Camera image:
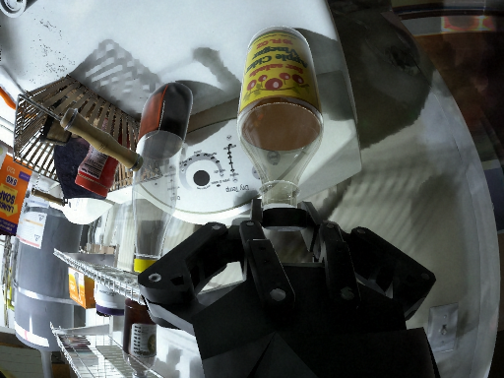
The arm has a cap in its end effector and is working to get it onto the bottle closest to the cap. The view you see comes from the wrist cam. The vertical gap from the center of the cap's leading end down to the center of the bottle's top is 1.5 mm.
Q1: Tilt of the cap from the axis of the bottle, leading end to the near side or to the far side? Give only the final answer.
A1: near side
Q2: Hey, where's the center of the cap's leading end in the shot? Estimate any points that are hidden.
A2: (284, 211)
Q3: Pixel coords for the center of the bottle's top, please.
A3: (279, 208)
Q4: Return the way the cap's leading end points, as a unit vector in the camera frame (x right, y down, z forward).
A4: [0.05, -0.95, 0.29]
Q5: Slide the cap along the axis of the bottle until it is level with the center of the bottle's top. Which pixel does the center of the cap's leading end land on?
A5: (285, 209)
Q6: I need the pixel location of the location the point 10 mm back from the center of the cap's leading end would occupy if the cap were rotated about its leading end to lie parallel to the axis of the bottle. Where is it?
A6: (284, 226)
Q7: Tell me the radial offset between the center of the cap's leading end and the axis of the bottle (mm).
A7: 4.6
